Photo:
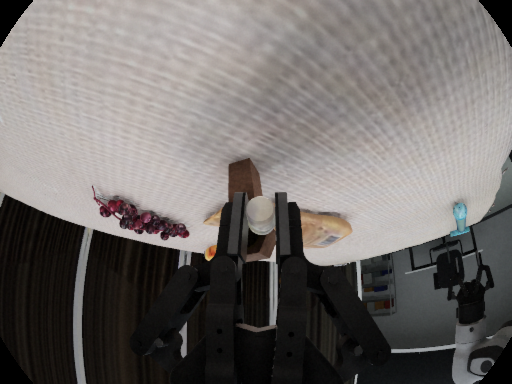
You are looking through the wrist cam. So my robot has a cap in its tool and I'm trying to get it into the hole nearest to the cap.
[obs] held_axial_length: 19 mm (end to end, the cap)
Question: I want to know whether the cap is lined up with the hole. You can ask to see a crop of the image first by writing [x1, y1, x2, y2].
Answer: [210, 160, 340, 290]
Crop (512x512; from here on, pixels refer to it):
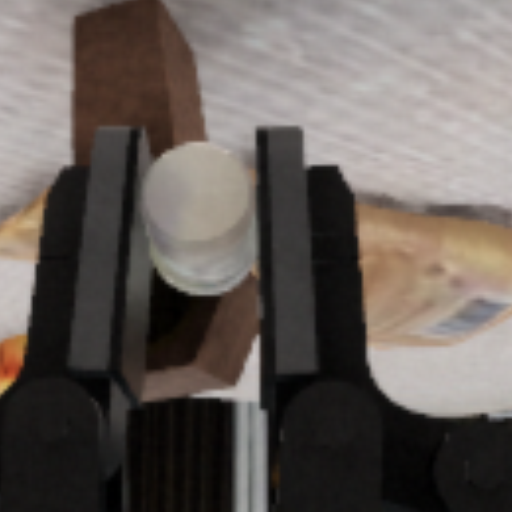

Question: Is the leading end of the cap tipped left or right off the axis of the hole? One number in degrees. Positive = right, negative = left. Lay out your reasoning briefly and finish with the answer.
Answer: Leading end at (204, 243)
10 mm back along its center line: (200, 216)
If it were straight, that would be at (183, 222)
The difference has a component of 16.3 px right
At about 6.42 px/mm, that's 16.3 / 6.42 = 2.5 mm
Its rear end leans asin(2.5 / 10) = 14° that way, so its leading end points left
Final answer: -14

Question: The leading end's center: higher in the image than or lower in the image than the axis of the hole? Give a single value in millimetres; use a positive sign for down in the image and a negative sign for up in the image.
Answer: -4.1
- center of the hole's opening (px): (132, 282)
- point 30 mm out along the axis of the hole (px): (49, 224)
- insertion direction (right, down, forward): [0.33, 0.43, 0.84]
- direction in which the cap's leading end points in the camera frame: [0.08, 0.52, 0.85]
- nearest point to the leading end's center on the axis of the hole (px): (122, 275)
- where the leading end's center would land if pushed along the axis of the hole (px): (212, 251)
